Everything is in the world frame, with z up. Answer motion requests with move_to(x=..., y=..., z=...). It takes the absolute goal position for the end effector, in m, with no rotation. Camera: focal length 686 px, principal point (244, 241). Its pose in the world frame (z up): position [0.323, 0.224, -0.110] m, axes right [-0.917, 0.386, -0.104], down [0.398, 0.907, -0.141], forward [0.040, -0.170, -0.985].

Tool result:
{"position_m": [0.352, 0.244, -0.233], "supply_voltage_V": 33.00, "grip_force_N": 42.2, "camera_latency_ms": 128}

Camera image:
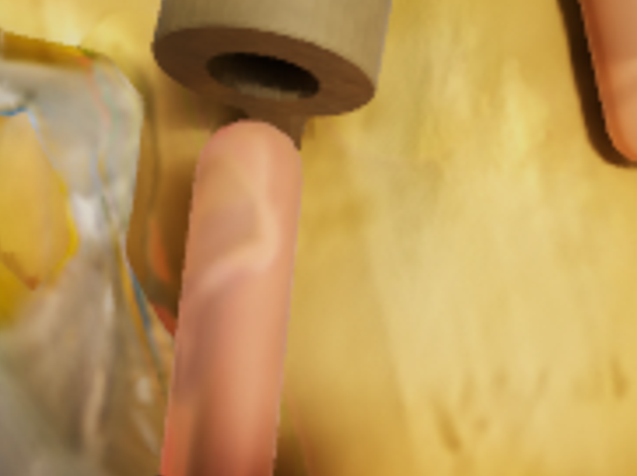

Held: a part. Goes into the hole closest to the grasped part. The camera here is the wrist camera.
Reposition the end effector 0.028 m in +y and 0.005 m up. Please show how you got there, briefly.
Now at [0.352, 0.244, -0.233]
Move by [0.000, 0.028, 0.005]
x: 0.352 + 0.000 = 0.352
y: 0.244 + 0.028 = 0.272
z: -0.233 + 0.005 = -0.228
=> move_to(x=0.352, y=0.272, z=-0.228)
